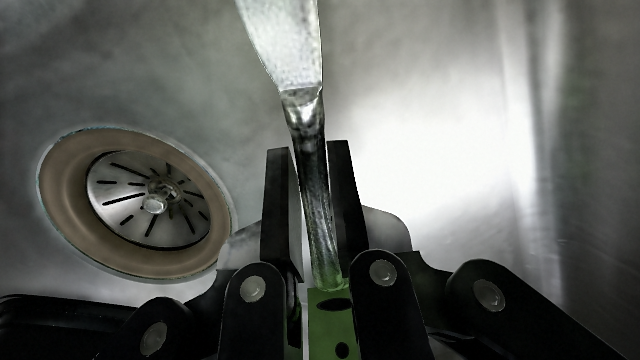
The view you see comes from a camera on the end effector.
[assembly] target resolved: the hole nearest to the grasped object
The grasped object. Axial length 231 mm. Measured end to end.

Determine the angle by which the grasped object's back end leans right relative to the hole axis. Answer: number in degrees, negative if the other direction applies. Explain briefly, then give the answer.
Leading end at (334, 290)
50 mm back along its center line: (325, 245)
If it were straight, that would be at (327, 250)
The difference has a component of 1.3 px left
At about 2.08 px/mm, that's 1.3 / 2.08 = 0.6 mm
Its back end leans asin(0.6 / 50) = 1° that way, so its leading end points right
So: -1
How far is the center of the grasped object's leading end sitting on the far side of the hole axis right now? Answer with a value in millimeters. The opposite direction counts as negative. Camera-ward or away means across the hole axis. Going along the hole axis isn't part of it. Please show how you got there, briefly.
Leading end at (334, 290), hole at (337, 304)
Gap along the axis ≈ 15.9 mm
Pushed straight in, it lands at (335, 299)
Its miss has a component of 5.0 px to the far side
Scale that way ≈ 1.6 px/mm
Offset = 5.0 / 1.6 = 3.1 mm
So: +3.1
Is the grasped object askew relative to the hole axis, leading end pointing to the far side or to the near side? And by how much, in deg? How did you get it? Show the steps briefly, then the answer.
Leading end at (334, 290)
50 mm back along its center line: (325, 245)
If it were straight, that would be at (327, 250)
The difference has a component of 5.1 px to the far side
At about 1.88 px/mm, that's 5.1 / 1.88 = 2.7 mm
Its back end leans asin(2.7 / 50) = 3° that way, so its leading end points to the near side
So: Near side, 3 degrees
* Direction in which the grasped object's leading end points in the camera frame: [0.12, 0.73, 0.67]
